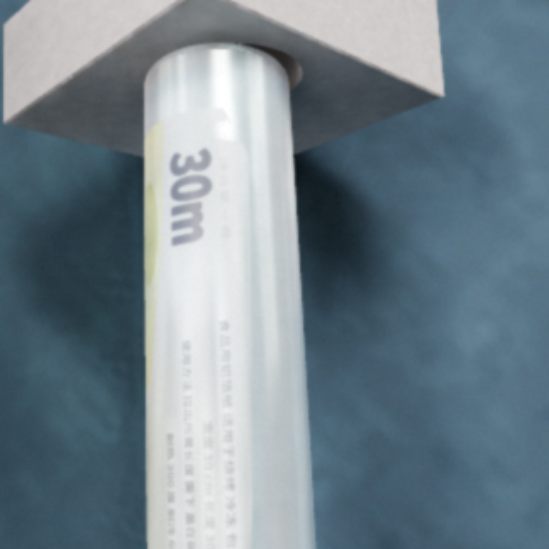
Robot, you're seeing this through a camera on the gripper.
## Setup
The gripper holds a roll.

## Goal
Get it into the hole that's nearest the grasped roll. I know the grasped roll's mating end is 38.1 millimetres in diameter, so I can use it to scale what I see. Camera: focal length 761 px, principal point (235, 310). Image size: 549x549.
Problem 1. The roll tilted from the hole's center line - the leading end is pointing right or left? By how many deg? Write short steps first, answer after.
Leading end at (216, 79)
50 mm back along its center line: (222, 260)
If it were straight, that would be at (224, 264)
The difference has a component of 1.3 px left
At about 3.97 px/mm, that's 1.3 / 3.97 = 0.3 mm
Its rear end leans asin(0.3 / 50) = 0° that way
Answer: 0°
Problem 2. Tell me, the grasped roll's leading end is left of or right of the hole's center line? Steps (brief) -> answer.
Leading end at (216, 79), hole at (229, 78)
Gap along the axis ≈ 1.7 mm
Pushed straight in, it lands at (216, 73)
Its miss has a component of 13.1 px left
Scale that way ≈ 3.75 px/mm
Offset = 13.1 / 3.75 = 3.5 mm
Answer: left
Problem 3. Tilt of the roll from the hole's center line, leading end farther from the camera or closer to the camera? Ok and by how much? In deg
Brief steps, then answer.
If it were straight, the roll would be seen about 65° from end-on
It's seen about 60° from end-on
Its rear end leans 65 - 60 = 5° closer to the camera, so its leading end points farther from the camera
Answer: 5° farther
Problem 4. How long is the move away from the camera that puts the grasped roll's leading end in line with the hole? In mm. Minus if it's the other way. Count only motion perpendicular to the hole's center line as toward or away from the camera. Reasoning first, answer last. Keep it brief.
Leading end at (216, 79), hole at (229, 78)
Gap along the axis ≈ 1.7 mm
Pushed straight in, it lands at (216, 73)
Its miss has a component of 6.0 px closer to the camera
Scale that way ≈ 1.68 px/mm
Offset = 6.0 / 1.68 = 3.6 mm
Answer: 3.6
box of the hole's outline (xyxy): [157, 43, 302, 107]
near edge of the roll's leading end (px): (214, 38)
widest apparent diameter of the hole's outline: 144 px
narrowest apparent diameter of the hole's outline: 64 px
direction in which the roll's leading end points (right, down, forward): [-0.04, -0.97, 0.23]
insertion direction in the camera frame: [-0.04, -0.99, 0.14]
